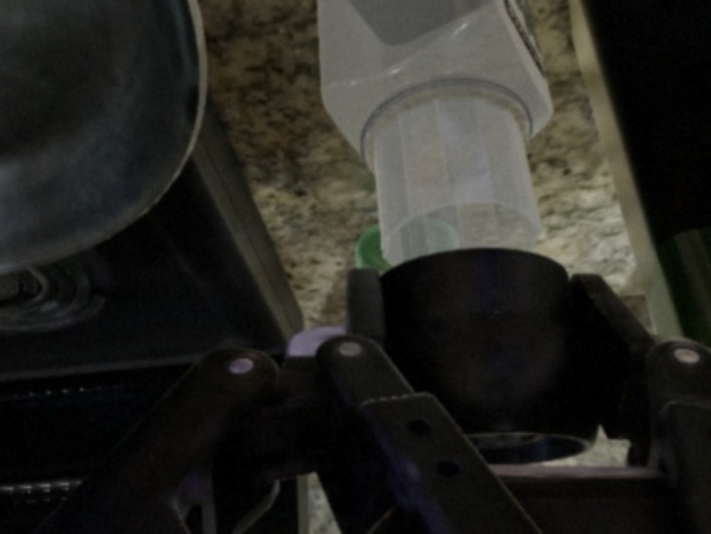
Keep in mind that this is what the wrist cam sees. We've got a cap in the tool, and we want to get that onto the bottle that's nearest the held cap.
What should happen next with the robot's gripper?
Swing the cap's back end 3° to the right and 4° toward the viewer, pivoting on its leading end. Shift the cap 5 mm away from the viewer. Then slide it straight on.
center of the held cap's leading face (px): (468, 288)
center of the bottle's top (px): (460, 243)
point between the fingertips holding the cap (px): (470, 300)
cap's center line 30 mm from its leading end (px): (478, 411)
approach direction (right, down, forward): [-0.05, -0.88, 0.48]
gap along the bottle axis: 15 mm
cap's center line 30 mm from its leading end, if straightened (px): (486, 408)
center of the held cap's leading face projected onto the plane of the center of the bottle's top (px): (460, 234)
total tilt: 5°
